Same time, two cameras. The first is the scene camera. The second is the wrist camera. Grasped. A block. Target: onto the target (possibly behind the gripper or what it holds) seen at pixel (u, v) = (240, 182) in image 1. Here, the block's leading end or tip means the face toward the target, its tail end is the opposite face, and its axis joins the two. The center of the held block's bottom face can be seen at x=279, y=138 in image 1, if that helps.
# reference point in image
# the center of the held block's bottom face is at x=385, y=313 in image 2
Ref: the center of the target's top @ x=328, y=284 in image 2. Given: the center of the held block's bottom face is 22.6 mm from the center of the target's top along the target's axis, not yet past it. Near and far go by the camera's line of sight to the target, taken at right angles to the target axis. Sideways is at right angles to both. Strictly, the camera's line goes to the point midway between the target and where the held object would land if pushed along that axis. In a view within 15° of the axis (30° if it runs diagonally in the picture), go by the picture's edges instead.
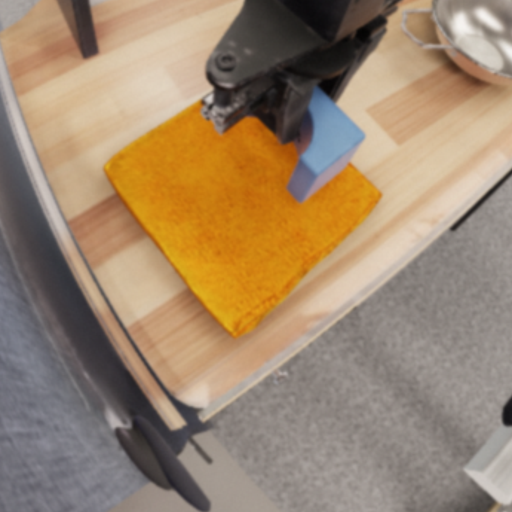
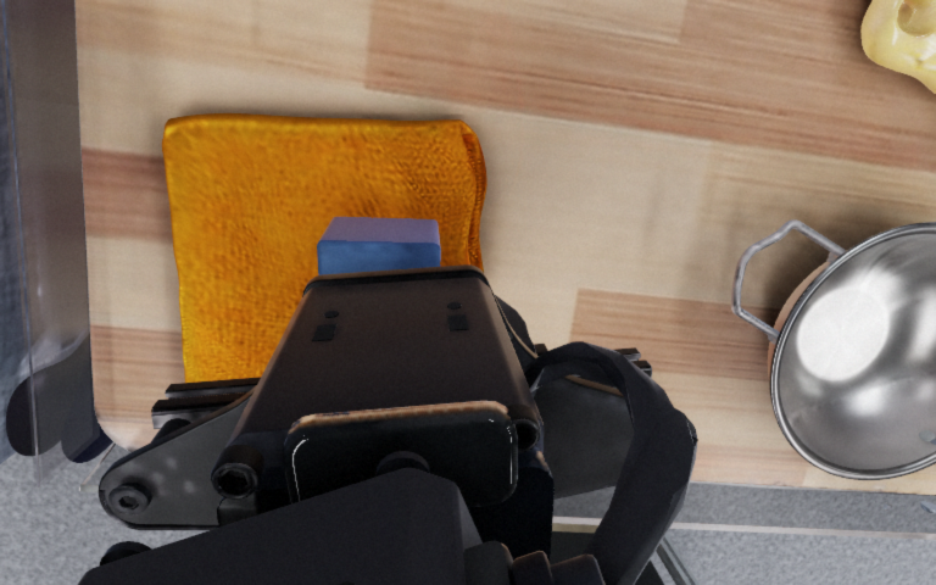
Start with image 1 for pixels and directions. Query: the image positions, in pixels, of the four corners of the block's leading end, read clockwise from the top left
x=214, y=109, x=264, y=80, x=346, y=168, x=298, y=206
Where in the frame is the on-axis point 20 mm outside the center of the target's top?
x=240, y=160
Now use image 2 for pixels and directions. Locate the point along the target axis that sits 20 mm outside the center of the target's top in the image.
x=318, y=299
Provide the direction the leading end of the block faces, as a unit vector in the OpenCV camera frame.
[-0.10, -0.33, 0.94]
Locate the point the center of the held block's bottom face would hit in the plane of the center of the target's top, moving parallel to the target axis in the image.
x=388, y=294
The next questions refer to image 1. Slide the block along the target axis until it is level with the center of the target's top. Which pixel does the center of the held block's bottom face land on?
x=275, y=164
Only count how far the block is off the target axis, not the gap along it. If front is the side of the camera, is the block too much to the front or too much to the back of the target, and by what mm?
Too much to the back, 12.0 mm.
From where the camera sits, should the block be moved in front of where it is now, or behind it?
in front
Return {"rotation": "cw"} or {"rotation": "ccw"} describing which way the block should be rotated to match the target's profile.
{"rotation": "ccw"}
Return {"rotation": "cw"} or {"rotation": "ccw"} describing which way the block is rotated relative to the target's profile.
{"rotation": "cw"}
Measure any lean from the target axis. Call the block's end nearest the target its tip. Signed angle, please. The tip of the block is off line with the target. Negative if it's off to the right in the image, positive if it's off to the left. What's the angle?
4°
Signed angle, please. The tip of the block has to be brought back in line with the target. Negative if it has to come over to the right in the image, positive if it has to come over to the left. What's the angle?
-4°
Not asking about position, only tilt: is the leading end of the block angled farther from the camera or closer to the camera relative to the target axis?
Farther
